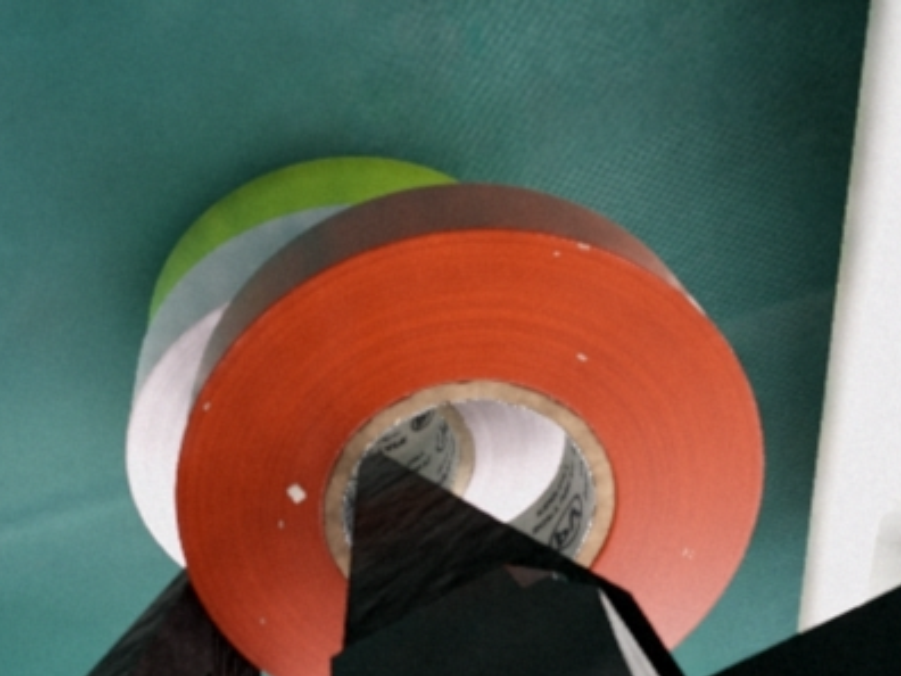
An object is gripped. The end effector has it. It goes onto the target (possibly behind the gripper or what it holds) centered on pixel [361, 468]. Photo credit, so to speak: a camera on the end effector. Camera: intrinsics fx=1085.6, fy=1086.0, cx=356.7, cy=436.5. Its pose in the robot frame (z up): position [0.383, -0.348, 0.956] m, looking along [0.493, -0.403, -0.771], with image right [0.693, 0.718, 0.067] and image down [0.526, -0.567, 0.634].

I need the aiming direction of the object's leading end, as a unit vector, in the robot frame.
[0.15, -0.10, -0.98]

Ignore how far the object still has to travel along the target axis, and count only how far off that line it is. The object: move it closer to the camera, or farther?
Farther

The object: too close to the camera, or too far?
Too close

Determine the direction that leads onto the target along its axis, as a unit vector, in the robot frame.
[0.00, 0.00, -1.00]

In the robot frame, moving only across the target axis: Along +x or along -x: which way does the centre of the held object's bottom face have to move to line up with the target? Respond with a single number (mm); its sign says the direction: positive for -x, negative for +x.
-5

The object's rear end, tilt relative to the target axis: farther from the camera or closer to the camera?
closer

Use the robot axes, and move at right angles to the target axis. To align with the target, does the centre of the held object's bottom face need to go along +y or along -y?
-y

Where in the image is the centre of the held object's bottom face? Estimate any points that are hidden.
(452, 441)

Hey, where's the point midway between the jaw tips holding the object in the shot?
(310, 548)

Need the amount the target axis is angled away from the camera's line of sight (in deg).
41

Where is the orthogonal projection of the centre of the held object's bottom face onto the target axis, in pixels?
(368, 534)

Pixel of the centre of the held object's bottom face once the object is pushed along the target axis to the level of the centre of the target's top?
(439, 376)

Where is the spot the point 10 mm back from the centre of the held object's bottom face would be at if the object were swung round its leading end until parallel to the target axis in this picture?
(462, 487)
